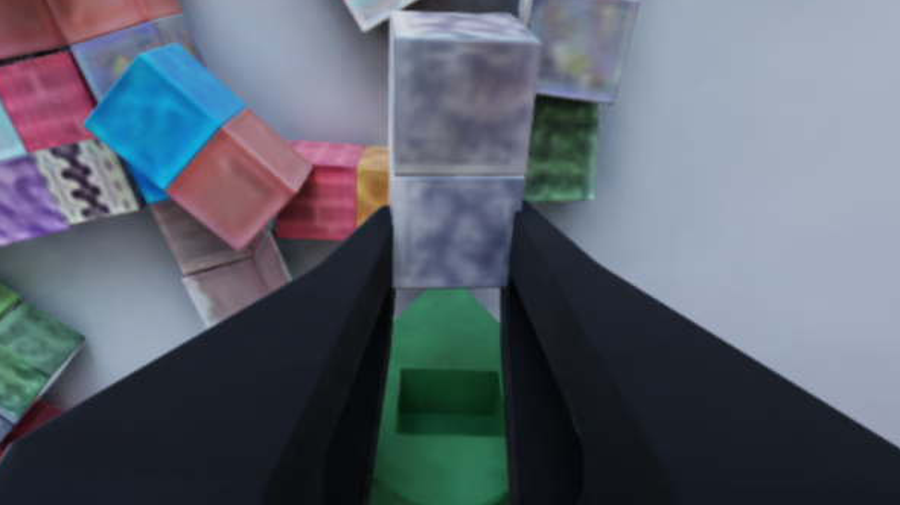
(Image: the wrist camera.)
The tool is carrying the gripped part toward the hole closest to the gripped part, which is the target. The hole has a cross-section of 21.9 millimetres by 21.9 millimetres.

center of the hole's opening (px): (450, 400)
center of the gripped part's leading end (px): (446, 259)
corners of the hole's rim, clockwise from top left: (400, 368), (498, 371), (507, 436), (394, 433)
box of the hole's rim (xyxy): [394, 368, 507, 436]
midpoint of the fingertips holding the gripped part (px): (451, 231)
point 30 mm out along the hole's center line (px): (458, 271)
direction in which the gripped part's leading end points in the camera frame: [-0.05, 0.87, 0.49]
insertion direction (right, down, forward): [-0.05, 0.91, 0.42]
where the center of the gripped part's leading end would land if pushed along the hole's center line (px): (438, 417)
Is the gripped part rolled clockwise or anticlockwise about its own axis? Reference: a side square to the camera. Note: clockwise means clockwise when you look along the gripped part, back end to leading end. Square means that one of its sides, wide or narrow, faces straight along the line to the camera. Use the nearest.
anticlockwise
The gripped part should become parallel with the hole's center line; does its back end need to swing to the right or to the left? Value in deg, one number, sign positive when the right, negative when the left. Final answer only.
0
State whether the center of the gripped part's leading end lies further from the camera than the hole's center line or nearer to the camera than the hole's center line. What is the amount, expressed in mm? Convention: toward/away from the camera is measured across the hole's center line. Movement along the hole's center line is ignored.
5.7 mm nearer
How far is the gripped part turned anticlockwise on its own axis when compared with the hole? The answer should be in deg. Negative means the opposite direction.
6
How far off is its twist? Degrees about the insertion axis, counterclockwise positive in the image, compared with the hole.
+6
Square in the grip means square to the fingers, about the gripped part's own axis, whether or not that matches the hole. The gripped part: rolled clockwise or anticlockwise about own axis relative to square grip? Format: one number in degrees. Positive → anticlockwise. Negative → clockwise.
7
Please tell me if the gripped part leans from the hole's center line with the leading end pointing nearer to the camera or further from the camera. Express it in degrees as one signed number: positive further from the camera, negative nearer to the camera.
5
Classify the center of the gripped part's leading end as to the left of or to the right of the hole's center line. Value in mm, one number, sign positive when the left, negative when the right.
2.3
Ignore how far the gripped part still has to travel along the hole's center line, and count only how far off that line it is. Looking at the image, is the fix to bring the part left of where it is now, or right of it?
The fix is to bring it right.
